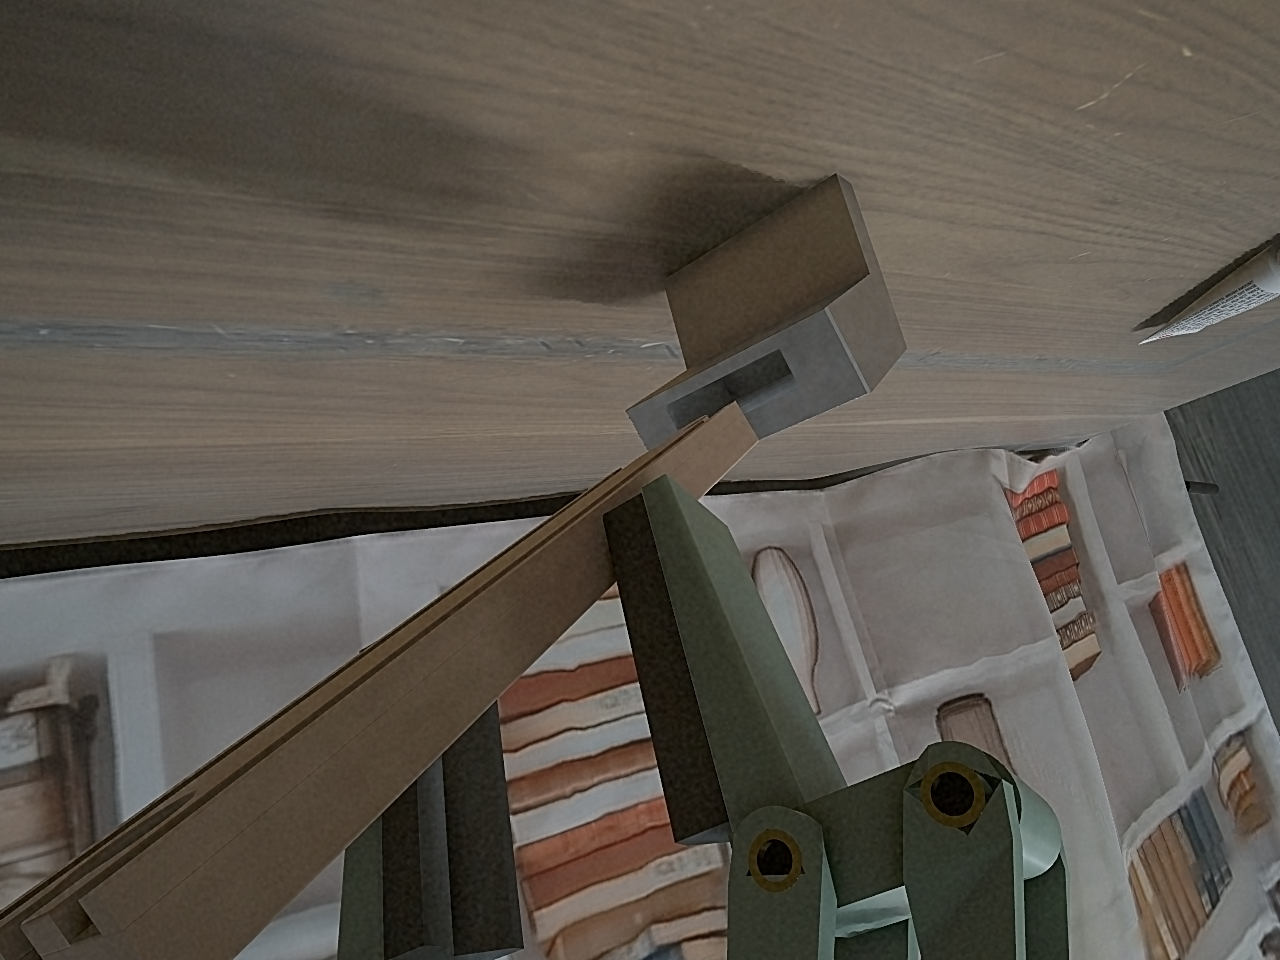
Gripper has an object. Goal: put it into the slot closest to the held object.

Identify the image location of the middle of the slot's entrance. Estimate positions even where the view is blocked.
(728, 397)
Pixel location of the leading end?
(705, 438)
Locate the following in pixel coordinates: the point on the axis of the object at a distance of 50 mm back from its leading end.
(623, 505)
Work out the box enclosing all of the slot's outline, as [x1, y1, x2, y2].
[664, 348, 800, 441]
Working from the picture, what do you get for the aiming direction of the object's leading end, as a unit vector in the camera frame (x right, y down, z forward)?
[0.41, -0.32, 0.86]
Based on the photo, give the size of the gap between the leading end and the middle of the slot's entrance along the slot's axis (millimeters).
20.0 mm
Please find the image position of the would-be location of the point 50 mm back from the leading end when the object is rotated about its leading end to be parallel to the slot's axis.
(609, 520)
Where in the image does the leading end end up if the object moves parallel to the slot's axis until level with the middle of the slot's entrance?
(734, 413)
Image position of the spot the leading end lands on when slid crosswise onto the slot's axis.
(698, 421)
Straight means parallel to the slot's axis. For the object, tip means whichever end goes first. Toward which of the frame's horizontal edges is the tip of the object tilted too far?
Toward the bottom edge
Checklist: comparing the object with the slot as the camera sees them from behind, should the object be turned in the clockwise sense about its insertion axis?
Yes
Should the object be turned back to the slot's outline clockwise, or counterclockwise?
clockwise
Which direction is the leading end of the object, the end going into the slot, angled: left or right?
left
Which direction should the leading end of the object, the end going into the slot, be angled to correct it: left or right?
right
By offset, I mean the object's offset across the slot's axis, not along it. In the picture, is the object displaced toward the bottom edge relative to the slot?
Yes
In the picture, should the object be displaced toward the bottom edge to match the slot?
No
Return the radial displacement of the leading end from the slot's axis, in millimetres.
4.8 mm
